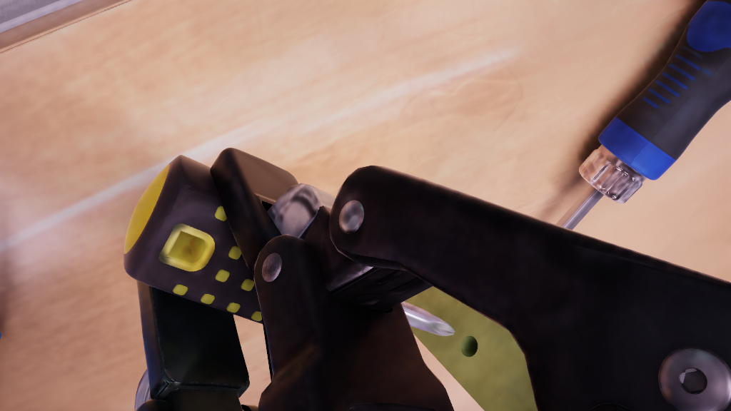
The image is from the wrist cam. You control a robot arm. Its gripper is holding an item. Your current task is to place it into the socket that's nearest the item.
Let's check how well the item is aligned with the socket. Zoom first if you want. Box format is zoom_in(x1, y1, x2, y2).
zoom_in(410, 270, 520, 380)
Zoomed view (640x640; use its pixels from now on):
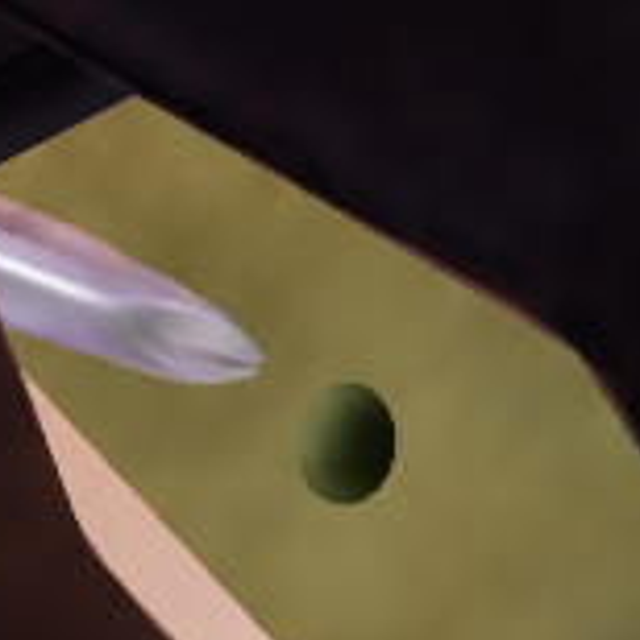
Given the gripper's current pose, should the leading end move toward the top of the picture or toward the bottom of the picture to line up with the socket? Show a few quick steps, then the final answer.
Leading end at (253, 362), socket at (345, 443)
Gap along the axis ≈ 9.7 mm
Pushed straight in, it lands at (360, 391)
Its miss has a component of 54.3 px toward the top of the picture
Scale that way ≈ 17.88 px/mm
Offset = 54.3 / 17.88 = 3.0 mm
=> down
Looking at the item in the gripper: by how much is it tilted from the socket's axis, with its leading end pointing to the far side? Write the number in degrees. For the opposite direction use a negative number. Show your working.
If it were straight, the item would be seen about 39° from end-on
It's seen about 49° from end-on
Its rear end leans 49 - 39 = 10° to the far side, so its leading end points to the near side
=> -10
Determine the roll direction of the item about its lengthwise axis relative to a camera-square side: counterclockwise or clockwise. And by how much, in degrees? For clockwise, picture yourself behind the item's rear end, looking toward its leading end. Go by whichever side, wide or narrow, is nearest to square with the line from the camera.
clockwise, 7°
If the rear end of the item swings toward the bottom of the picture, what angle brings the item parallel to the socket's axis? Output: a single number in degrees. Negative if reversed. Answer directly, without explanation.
5
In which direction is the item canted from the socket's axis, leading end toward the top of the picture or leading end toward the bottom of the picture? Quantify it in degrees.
down, 5°
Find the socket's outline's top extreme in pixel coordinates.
(358, 383)
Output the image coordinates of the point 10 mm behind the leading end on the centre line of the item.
(119, 308)
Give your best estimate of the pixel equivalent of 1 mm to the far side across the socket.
14.4
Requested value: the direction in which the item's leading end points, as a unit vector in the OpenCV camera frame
[0.79, 0.40, 0.45]
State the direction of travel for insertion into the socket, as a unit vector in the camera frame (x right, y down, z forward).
[0.73, 0.32, 0.60]
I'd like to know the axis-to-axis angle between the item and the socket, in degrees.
10°
